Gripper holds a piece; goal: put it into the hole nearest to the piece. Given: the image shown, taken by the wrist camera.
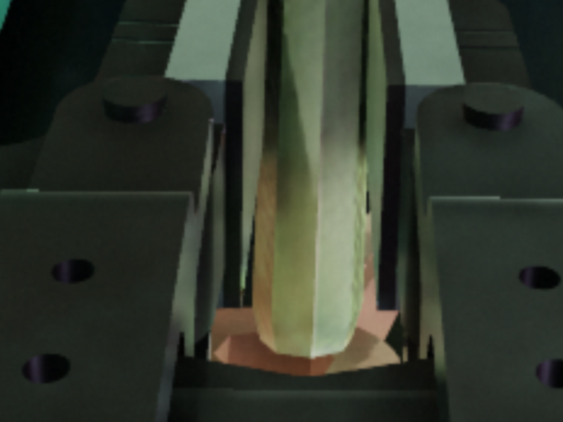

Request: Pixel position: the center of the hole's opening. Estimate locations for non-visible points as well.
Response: (274, 356)
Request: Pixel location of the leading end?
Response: (306, 338)
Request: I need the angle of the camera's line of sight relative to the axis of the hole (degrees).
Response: 67°
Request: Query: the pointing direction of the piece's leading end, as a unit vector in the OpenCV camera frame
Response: [-0.03, 1.00, 0.06]
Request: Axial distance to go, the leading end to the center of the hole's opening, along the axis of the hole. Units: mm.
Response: 2.1 mm
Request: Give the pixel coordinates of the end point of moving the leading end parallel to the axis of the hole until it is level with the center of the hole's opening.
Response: (304, 357)
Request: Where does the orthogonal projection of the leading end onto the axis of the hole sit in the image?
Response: (276, 337)
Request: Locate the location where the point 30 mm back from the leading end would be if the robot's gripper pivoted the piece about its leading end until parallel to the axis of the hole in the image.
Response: (336, 67)
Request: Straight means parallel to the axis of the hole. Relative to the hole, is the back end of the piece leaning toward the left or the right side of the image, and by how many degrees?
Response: Toward the left side, 4 degrees
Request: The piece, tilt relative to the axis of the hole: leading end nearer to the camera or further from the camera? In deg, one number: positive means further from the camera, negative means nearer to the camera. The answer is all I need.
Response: -2
